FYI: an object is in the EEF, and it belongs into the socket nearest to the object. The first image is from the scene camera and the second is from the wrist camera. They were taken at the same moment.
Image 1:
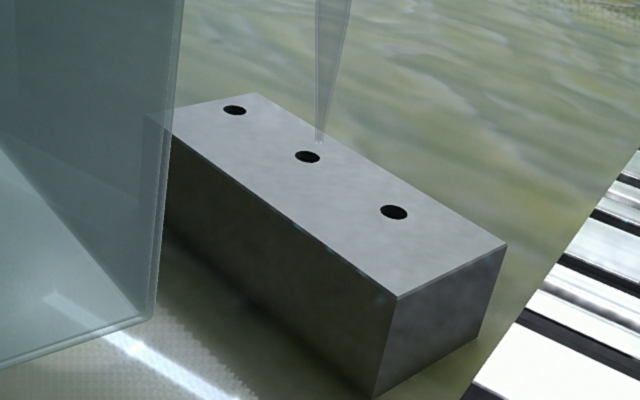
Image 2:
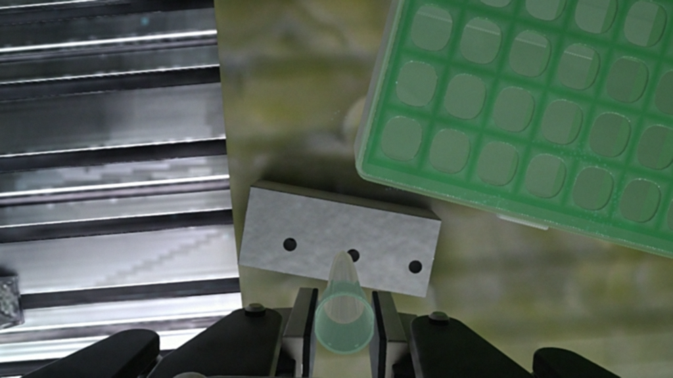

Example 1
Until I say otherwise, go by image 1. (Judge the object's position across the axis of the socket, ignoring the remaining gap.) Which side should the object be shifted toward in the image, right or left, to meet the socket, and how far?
Left, 2.4 mm
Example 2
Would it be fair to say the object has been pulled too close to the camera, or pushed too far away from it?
pulled
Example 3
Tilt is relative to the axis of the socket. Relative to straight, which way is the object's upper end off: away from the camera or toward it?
Its upper end is off toward the camera.
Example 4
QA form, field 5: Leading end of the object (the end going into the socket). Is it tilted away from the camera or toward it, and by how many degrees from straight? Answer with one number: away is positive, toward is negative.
6.1°
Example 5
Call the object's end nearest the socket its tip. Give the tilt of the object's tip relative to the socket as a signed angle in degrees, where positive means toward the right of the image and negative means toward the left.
+3.4°
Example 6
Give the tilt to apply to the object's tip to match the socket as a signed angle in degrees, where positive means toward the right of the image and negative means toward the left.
-3.4°
